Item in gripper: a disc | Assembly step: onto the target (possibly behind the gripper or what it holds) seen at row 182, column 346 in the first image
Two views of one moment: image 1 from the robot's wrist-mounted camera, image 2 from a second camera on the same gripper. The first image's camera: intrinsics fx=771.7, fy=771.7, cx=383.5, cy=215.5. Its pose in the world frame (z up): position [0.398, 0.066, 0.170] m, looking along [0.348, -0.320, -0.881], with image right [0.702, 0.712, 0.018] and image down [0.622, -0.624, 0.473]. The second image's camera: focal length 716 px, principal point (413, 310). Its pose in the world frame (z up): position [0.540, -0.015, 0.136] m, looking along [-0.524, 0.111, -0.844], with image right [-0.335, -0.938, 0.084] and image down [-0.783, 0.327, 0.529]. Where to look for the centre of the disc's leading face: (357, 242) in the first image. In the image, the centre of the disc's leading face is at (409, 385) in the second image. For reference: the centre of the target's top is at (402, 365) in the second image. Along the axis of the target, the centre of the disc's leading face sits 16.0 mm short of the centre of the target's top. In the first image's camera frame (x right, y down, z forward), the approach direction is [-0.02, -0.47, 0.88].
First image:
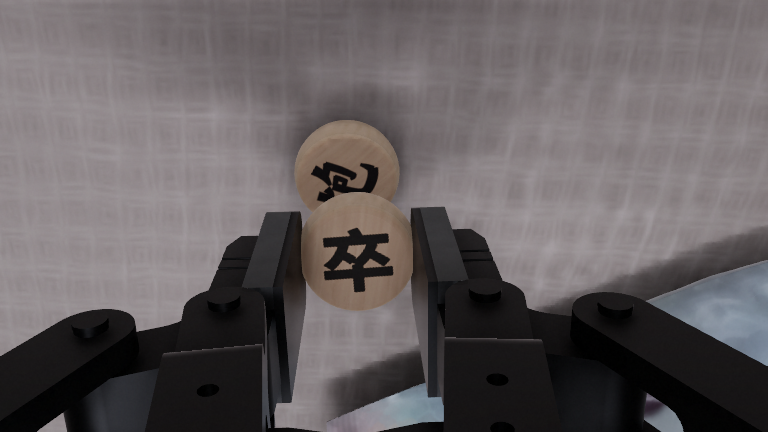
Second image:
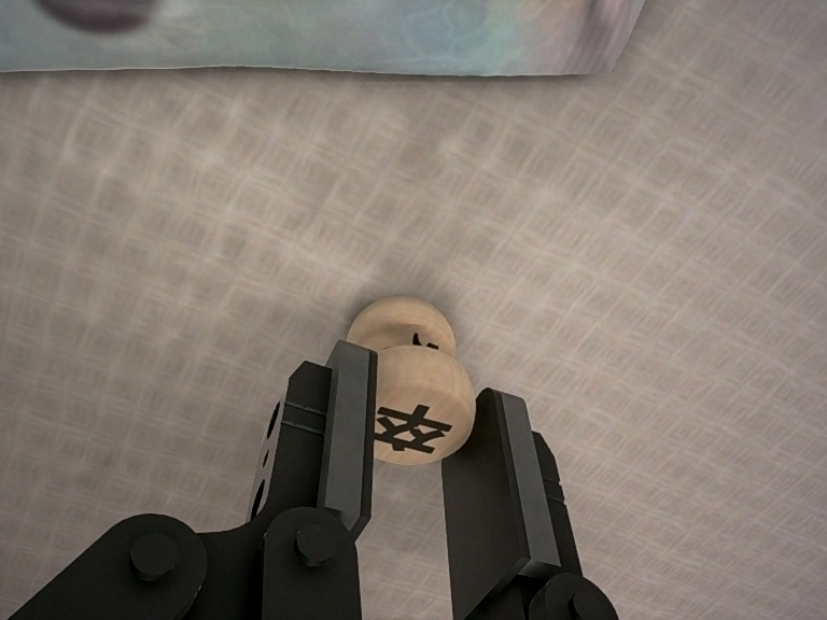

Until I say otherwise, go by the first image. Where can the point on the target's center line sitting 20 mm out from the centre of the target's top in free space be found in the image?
(344, 225)
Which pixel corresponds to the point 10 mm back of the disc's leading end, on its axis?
(357, 259)
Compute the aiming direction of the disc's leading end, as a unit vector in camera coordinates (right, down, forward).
[-0.03, -0.31, 0.95]
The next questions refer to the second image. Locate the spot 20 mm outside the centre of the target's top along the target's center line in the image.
(409, 426)
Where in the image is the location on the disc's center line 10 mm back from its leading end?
(409, 425)
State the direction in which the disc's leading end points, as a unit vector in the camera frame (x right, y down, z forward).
[0.00, -0.66, 0.75]
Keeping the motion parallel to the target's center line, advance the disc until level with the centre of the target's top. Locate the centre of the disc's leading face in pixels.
(403, 338)
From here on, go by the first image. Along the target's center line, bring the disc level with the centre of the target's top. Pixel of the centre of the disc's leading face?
(358, 207)
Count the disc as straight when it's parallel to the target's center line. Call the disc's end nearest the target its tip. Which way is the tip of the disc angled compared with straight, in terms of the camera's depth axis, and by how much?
Away from the camera, 10°
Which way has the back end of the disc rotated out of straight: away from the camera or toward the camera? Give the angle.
Toward the camera, 10°
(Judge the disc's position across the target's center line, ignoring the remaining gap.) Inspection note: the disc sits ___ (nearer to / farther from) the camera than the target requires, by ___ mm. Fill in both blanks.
Farther from, 6.4 mm
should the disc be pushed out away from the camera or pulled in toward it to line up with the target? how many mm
pulled in toward the camera, 6.4 mm
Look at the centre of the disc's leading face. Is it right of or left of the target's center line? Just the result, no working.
Right
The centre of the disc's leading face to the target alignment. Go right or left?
Left
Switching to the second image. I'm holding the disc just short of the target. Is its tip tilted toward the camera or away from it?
Toward the camera.
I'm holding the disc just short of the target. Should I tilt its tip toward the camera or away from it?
Away from the camera.
